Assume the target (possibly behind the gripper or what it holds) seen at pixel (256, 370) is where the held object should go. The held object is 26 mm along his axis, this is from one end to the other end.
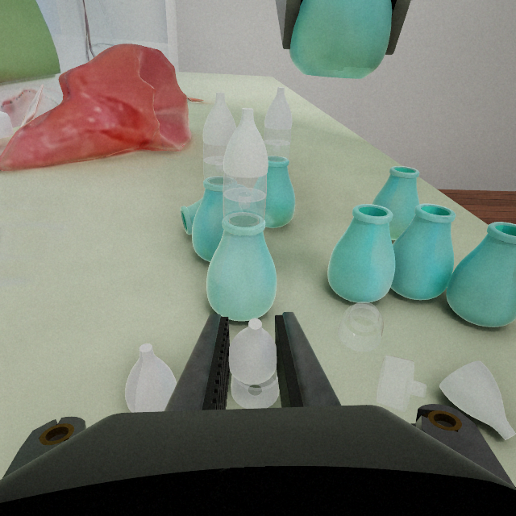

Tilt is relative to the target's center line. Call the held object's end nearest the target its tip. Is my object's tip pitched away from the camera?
Yes.
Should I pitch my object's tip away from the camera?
No.
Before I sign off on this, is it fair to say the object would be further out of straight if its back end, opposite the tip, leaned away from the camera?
No
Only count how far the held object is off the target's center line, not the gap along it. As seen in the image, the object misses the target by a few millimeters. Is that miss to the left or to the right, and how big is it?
To the left, 1.8 mm
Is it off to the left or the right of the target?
left
